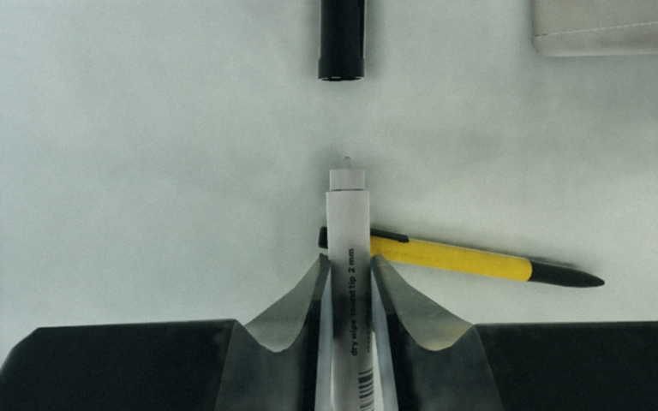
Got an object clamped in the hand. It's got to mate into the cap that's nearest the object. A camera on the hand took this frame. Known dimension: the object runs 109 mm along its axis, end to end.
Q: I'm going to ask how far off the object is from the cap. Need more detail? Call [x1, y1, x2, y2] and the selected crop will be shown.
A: [150, 50, 460, 360]
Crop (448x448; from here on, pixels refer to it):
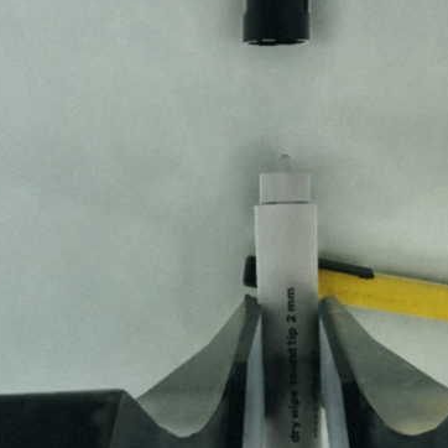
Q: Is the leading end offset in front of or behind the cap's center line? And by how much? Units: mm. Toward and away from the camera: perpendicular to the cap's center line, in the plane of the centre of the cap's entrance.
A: Can't tell exactly from this view: probably between 1.0 mm in front and 14.0 mm behind. A closer look or another angle would help.
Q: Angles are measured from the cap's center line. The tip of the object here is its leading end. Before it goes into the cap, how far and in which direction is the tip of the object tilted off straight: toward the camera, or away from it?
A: 14° away from the camera
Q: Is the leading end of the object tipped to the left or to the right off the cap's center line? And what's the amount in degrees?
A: left, 1°
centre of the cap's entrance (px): [276, 42]
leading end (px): [284, 153]
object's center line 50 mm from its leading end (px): [291, 350]
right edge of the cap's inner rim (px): [306, 41]
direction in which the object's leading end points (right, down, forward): [-0.03, -1.00, 0.01]
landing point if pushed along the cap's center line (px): [282, 43]
